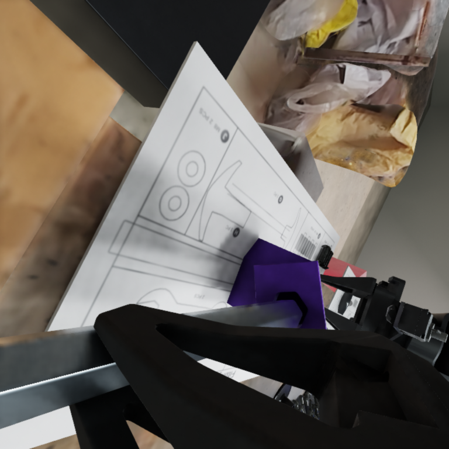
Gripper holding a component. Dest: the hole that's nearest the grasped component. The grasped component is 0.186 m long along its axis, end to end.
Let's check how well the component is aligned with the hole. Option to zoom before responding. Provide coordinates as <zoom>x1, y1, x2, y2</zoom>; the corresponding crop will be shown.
<zoom>220, 240, 350, 370</zoom>
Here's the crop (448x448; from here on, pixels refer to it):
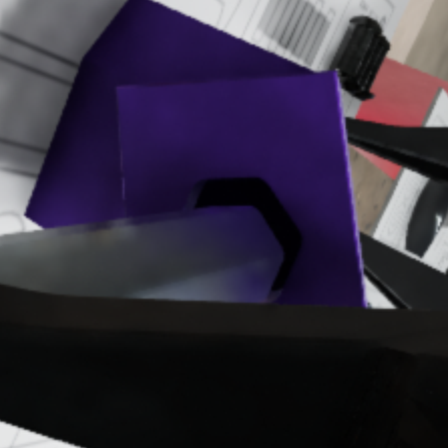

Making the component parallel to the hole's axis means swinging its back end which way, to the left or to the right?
Right

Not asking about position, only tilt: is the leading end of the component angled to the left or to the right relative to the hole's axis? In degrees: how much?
Right, 18°

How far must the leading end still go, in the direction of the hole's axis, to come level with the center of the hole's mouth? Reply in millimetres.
Unclear when looking along the axis: roughly 0 to 15 mm. A look from the side would help.

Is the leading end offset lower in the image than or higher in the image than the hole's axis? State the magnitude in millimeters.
Lower, 2 mm

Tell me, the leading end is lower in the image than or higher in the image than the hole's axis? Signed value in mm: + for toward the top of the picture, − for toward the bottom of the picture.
-2

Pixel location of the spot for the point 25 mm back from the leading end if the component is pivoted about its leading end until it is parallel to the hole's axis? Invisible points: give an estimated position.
(218, 269)

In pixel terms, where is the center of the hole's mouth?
(235, 239)

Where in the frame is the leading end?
(237, 252)

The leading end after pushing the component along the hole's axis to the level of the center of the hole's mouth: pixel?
(239, 250)

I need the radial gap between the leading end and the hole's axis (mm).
2 mm
